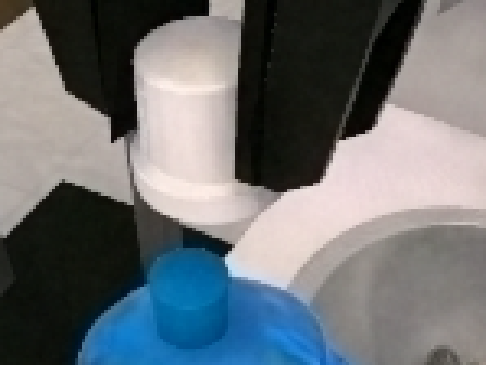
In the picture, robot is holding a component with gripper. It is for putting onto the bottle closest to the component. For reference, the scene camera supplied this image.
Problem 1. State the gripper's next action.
Shift the component 0.51 cm to the left. Then guide it straight on.
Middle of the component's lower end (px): [212, 170]
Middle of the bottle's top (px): [188, 275]
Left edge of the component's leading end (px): [134, 176]
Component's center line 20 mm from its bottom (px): [204, 68]
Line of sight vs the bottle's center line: 43°
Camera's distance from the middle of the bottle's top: 14.8 cm
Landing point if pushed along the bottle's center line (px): [216, 277]
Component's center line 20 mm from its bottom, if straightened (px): [207, 66]
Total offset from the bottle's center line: 0.52 cm
